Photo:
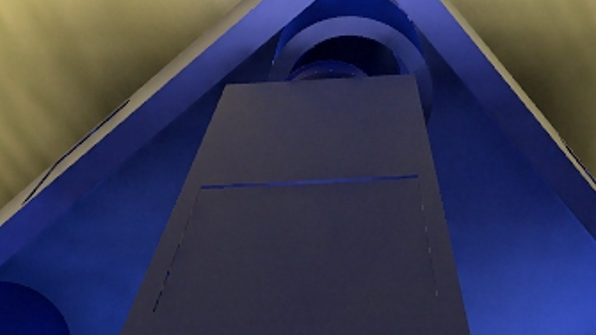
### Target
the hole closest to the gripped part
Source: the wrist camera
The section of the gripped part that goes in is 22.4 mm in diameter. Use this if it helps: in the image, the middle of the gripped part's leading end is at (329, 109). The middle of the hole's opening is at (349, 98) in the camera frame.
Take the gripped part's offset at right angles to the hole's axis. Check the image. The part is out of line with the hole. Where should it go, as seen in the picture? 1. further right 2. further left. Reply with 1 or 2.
1

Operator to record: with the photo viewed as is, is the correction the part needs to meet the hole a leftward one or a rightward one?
Rightward

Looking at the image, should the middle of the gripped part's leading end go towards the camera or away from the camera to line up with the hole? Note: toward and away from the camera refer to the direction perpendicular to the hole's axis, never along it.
towards

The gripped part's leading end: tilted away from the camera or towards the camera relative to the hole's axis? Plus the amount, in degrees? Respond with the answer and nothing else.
1° towards

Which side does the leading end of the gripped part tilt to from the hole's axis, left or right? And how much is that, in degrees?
0°
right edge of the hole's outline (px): (414, 100)
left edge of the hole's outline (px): (284, 96)
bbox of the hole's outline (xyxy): [284, 35, 414, 158]
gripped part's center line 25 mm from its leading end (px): (325, 164)
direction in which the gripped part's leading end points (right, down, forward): [0.04, -0.37, 0.93]
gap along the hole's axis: 0.8 mm
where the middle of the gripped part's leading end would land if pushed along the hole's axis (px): (329, 108)
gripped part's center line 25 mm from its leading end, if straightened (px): (326, 161)
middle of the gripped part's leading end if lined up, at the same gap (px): (349, 99)
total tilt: 1°
